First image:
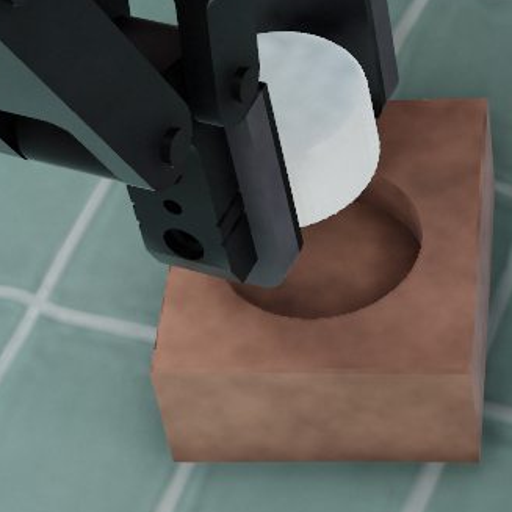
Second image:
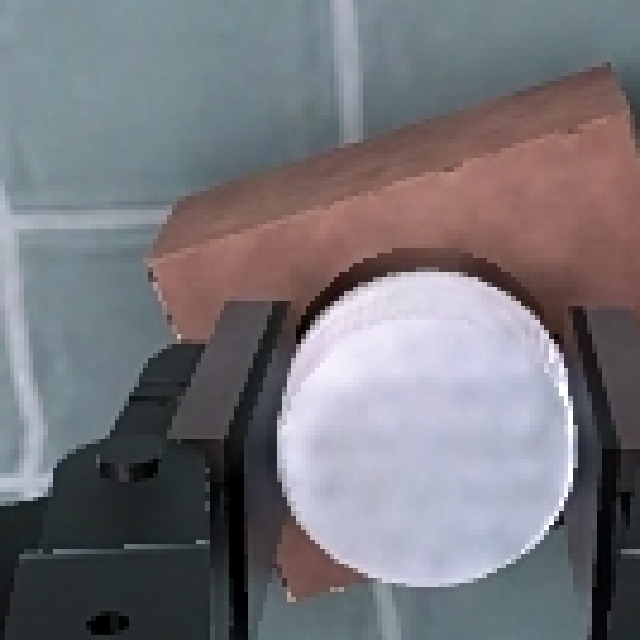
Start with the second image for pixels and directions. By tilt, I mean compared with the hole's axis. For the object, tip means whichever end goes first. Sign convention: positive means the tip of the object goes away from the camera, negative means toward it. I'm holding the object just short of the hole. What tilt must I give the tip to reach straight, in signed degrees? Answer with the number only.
-2
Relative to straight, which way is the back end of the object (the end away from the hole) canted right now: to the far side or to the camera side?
Camera side
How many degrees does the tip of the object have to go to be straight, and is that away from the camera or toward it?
2°, toward the camera
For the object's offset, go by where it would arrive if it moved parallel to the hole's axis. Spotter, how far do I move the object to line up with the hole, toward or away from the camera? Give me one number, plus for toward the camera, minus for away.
-5 mm
